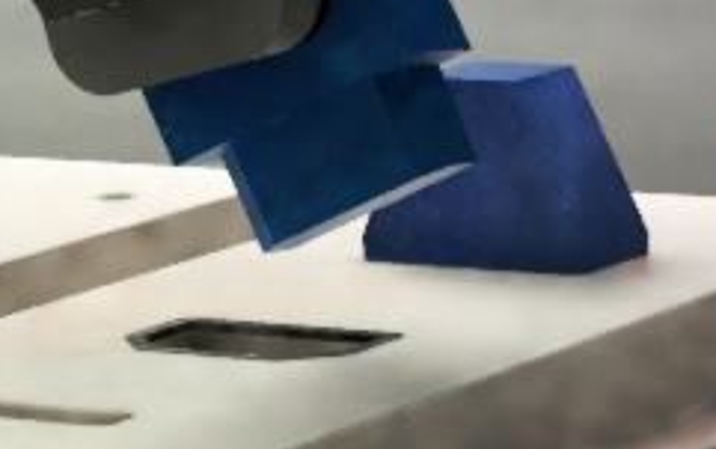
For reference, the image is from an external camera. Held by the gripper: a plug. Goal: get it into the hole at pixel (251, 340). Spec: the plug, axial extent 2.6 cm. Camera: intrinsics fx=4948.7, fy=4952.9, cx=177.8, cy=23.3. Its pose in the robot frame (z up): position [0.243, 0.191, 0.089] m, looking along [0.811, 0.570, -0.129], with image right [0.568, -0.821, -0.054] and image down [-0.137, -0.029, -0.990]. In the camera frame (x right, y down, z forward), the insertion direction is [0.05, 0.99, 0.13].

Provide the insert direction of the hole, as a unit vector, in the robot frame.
[0.00, 0.00, -1.00]

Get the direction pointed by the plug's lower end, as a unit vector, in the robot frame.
[0.00, -0.42, -0.91]

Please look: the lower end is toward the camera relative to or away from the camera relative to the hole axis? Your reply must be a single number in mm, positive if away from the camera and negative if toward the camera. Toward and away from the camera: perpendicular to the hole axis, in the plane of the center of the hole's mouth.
-9.4

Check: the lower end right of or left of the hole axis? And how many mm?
Right, 9.3 mm

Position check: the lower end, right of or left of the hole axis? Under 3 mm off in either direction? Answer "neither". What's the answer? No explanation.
Right

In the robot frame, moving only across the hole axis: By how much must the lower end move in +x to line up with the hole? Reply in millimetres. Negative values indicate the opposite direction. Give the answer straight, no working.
2.7

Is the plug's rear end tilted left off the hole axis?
Yes

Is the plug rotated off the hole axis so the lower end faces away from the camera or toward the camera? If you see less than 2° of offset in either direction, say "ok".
Toward

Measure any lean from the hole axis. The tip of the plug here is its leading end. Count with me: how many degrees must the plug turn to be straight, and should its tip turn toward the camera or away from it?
14.7 degrees, away from the camera.
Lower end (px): (365, 210)
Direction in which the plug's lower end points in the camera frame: [0.39, 0.91, -0.13]

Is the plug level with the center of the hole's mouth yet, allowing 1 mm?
No
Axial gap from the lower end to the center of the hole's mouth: 11.4 mm
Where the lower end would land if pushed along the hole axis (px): (372, 358)
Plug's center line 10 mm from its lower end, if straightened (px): (358, 79)
